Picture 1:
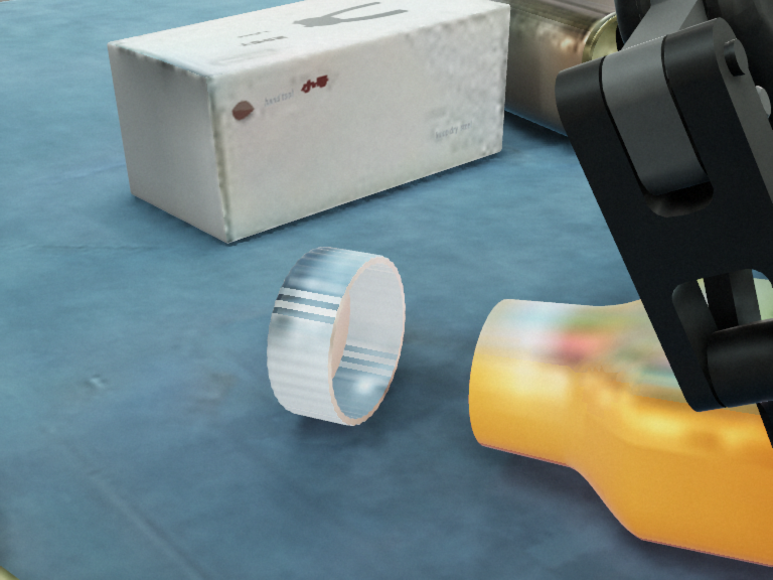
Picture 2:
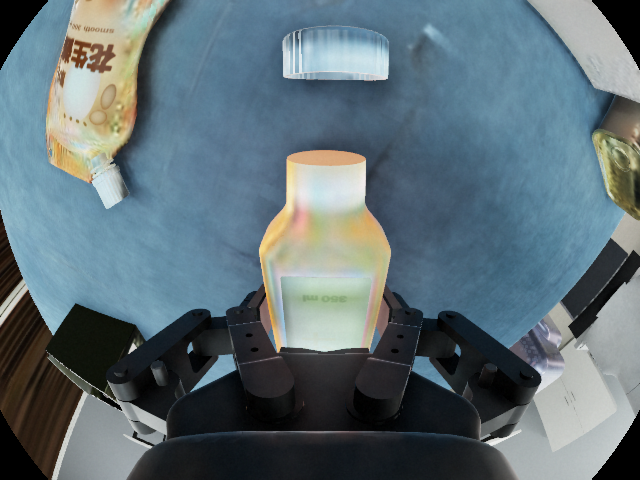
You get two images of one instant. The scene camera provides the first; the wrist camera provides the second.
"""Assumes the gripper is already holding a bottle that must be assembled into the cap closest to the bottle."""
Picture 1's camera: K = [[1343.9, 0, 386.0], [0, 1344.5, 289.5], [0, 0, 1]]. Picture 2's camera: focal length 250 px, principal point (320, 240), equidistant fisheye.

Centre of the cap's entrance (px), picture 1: (368, 340)
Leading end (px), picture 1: (498, 372)
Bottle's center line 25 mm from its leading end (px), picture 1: (607, 390)
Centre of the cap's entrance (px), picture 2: (335, 76)
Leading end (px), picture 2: (326, 156)
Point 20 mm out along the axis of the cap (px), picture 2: (335, 124)
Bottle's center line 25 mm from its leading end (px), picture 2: (325, 210)
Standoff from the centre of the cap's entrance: 34.0 mm
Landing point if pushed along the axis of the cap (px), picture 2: (326, 76)
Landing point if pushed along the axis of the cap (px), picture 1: (361, 346)
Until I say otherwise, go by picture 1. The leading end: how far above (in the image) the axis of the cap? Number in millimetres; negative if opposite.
-1.5
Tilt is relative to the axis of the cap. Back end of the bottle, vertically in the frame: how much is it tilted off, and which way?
1.8°, up
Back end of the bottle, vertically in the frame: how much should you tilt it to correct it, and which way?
1.8°, down
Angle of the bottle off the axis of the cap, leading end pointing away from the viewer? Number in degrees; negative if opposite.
1.5
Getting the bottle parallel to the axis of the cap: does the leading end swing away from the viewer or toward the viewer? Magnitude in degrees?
1.5° toward
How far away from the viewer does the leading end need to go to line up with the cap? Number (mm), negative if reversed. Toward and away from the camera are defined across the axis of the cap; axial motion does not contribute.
3.3
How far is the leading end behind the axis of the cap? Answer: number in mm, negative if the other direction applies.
-3.3
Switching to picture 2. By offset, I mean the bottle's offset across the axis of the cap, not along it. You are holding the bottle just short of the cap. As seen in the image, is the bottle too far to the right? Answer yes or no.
No
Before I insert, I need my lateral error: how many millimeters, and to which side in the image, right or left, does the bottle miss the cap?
3.6 mm, left
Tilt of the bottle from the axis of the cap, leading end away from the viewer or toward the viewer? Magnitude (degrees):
2.3° away
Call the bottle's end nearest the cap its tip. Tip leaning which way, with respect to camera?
Away from the camera.
